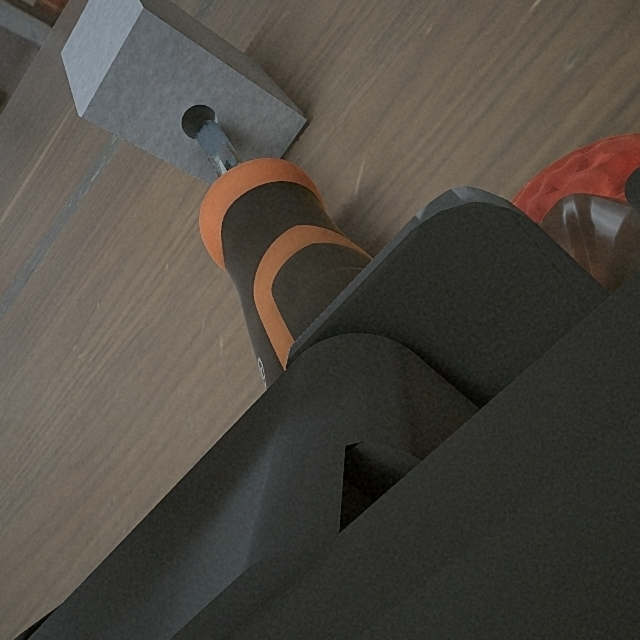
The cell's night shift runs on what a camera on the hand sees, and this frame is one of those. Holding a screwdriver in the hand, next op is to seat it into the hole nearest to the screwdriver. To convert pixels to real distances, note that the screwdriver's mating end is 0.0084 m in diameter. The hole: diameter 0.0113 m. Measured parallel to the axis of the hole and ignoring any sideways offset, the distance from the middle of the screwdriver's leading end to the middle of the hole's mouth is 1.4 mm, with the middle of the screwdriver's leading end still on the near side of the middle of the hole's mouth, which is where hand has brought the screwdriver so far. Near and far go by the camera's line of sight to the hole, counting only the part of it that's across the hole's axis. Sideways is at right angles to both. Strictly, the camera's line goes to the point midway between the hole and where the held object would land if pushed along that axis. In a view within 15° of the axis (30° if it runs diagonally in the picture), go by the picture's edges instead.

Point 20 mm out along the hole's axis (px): [216, 149]
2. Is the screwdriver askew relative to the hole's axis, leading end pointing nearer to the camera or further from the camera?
Nearer
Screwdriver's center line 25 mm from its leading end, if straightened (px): [229, 168]
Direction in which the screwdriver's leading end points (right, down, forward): [-0.39, -0.63, 0.68]
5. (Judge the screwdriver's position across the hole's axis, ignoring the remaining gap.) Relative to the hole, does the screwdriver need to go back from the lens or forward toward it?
Forward toward the lens, 3.5 mm.
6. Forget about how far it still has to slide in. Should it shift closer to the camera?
Yes
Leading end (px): [207, 132]
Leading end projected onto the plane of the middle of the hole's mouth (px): [206, 130]
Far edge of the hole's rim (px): [208, 137]
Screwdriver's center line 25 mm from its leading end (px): [231, 169]
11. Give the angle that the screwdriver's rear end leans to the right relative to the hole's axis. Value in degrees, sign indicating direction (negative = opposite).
0
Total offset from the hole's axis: 3.5 mm
